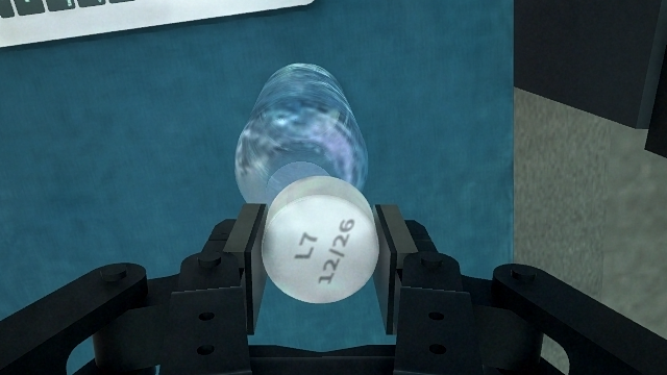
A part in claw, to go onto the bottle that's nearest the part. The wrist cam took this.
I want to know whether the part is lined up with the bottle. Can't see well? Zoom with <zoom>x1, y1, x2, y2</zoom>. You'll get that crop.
<zoom>170, 100, 410, 340</zoom>
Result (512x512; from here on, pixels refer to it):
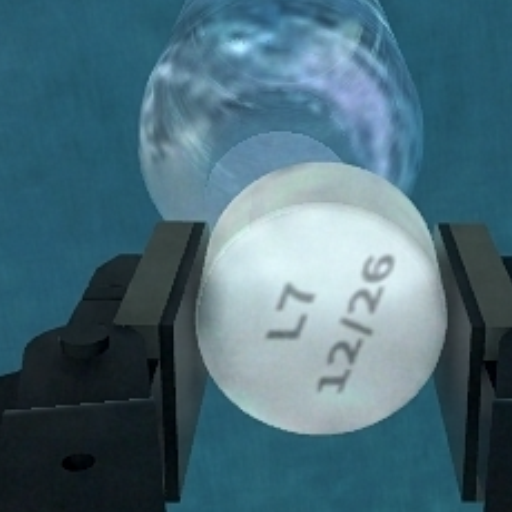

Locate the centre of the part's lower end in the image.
[321, 271]

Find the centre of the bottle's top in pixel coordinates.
[280, 205]

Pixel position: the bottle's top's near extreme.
[276, 131]

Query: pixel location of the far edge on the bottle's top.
[284, 276]

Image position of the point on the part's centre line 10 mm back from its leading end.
[322, 300]

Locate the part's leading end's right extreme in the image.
[436, 266]

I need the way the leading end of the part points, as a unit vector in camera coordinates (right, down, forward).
[-0.04, -0.30, 0.95]

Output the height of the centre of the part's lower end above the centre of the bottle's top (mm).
35.5

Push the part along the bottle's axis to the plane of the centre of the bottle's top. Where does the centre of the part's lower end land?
[313, 190]

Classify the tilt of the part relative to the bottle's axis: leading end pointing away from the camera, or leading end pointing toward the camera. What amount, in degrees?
1° away

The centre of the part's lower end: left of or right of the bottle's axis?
Right

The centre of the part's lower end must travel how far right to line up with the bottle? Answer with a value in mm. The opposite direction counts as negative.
-5.6

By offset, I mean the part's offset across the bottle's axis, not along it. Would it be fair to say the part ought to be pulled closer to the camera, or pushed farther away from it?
pushed

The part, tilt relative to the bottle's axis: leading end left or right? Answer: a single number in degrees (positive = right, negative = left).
1

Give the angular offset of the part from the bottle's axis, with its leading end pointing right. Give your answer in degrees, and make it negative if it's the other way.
1
